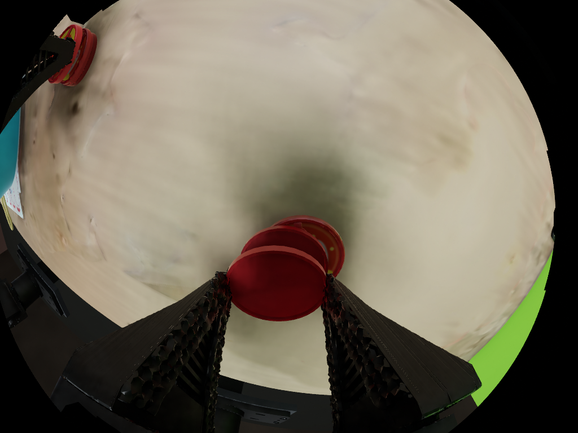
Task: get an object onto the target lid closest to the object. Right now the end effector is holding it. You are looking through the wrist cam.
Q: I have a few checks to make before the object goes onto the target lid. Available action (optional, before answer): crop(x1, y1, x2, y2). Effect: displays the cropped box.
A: crop(180, 160, 370, 350)
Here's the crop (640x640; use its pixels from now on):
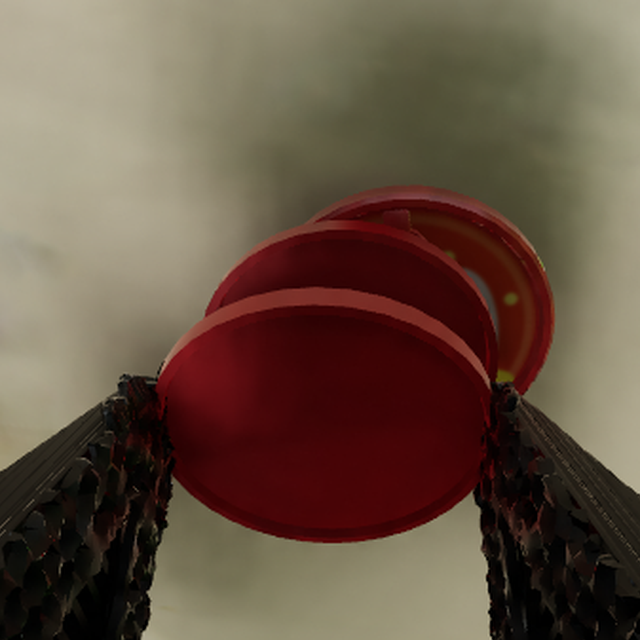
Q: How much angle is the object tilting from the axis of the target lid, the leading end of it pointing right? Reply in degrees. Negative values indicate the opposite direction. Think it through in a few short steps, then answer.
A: Leading end at [324, 423]
10 mm back along its center line: [321, 474]
If it were straight, that would be at [317, 469]
The difference has a component of 5.1 px right
At about 7.39 px/mm, that's 5.1 / 7.39 = 0.7 mm
Its rear end leans asin(0.7 / 10) = 4° that way, so its leading end points left
So: -4
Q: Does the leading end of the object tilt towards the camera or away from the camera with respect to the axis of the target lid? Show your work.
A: If it were straight, the object would be seen about 40° from end-on
It's seen about 46° from end-on
Its rear end leans 46 - 40 = 6° away from the camera, so its leading end points towards the camera
So: Towards
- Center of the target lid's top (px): [347, 367]
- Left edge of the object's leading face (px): [156, 402]
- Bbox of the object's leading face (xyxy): [157, 284, 493, 522]
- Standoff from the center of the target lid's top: 15.3 mm
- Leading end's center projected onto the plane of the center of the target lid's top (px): [333, 365]
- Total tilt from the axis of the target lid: 7°
